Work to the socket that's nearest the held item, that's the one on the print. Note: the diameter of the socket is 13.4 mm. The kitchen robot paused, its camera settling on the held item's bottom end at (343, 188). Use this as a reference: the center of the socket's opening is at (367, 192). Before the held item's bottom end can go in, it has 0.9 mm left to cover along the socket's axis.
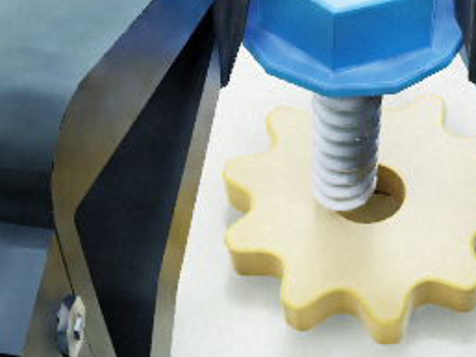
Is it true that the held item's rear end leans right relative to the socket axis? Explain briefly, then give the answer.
Leading end at (343, 188)
30 mm back along its center line: (347, 81)
If it were straight, that would be at (335, 84)
The difference has a component of 11.5 px right
At about 6.41 px/mm, that's 11.5 / 6.41 = 1.8 mm
Its rear end leans asin(1.8 / 30) = 3° that way, so its leading end points left
Final answer: Yes
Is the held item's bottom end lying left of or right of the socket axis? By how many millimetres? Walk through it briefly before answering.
Leading end at (343, 188), socket at (367, 192)
Gap along the axis ≈ 0.9 mm
Pushed straight in, it lands at (343, 191)
Its miss has a component of 23.2 px left
Scale that way ≈ 5.63 px/mm
Offset = 23.2 / 5.63 = 4.1 mm
Final answer: 4.1 mm left
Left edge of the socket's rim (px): (328, 194)
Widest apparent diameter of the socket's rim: 77 px
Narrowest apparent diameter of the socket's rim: 60 px
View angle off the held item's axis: 35°
